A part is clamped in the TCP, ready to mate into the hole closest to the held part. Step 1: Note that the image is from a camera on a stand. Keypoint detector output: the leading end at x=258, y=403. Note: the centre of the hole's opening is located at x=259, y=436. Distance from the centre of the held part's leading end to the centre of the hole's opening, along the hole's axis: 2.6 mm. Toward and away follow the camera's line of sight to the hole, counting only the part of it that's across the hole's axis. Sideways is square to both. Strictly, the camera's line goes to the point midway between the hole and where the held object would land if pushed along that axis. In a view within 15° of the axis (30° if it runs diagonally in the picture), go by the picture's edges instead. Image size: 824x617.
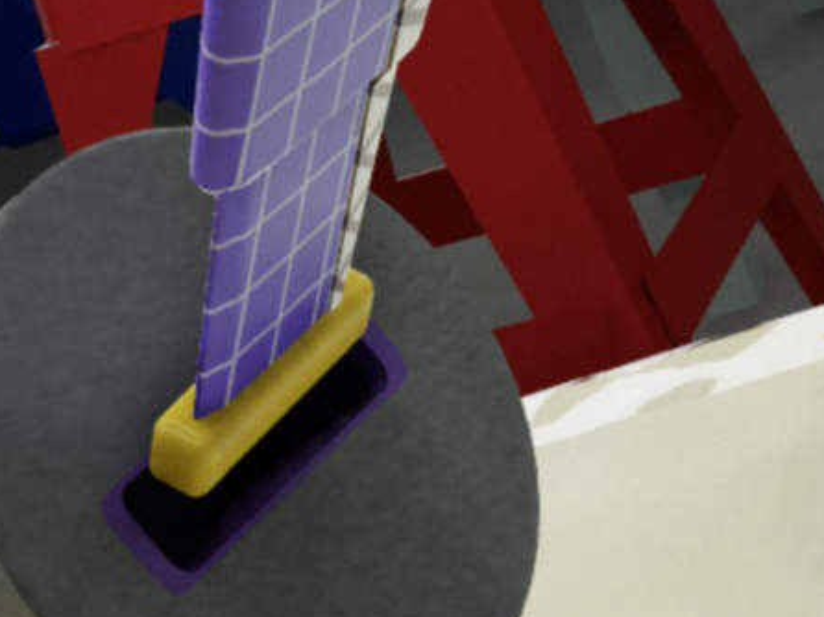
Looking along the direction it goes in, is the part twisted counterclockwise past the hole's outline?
Yes.
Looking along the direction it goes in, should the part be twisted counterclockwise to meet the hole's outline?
No.
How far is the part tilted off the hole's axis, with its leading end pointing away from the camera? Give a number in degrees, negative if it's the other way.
+1
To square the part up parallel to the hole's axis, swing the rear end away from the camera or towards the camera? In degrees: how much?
1° away
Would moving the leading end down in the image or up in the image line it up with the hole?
down
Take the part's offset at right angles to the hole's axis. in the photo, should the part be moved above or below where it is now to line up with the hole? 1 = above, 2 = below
2
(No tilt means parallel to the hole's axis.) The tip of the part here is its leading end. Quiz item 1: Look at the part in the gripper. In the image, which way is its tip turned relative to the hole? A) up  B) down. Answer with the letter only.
B
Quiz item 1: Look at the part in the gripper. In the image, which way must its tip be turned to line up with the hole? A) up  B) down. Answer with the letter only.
A
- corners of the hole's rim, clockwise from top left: x=114, y=496, x=328, y=298, x=395, y=378, x=186, y=580
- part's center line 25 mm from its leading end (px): x=284, y=257
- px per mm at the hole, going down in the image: 8.0
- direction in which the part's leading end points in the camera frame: [-0.16, 0.71, 0.69]
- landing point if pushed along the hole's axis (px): x=248, y=411
